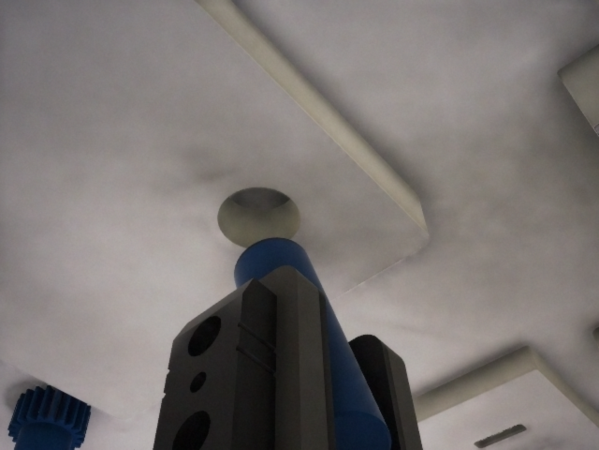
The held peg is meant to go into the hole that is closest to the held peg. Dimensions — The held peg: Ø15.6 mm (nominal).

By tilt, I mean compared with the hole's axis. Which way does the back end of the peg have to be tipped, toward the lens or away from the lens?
Away from the lens
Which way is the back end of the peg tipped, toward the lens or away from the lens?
Toward the lens
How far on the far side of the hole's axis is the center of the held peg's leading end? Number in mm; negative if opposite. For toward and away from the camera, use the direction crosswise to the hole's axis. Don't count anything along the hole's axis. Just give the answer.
3.7
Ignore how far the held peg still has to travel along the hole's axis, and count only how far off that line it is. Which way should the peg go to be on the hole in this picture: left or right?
left
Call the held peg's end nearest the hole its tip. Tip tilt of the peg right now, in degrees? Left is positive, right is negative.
+10.5°
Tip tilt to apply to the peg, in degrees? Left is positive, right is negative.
-10.5°
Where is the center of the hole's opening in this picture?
(259, 220)
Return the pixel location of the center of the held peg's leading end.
(272, 270)
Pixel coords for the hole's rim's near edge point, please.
(259, 187)
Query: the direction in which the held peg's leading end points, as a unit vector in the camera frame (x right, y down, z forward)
[-0.22, -0.46, 0.86]
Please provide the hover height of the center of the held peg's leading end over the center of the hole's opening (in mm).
11.1 mm
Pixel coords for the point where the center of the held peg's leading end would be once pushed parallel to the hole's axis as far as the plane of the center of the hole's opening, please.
(272, 233)
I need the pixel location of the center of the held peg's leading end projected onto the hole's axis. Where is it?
(257, 257)
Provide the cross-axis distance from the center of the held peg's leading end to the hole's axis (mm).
4.7 mm
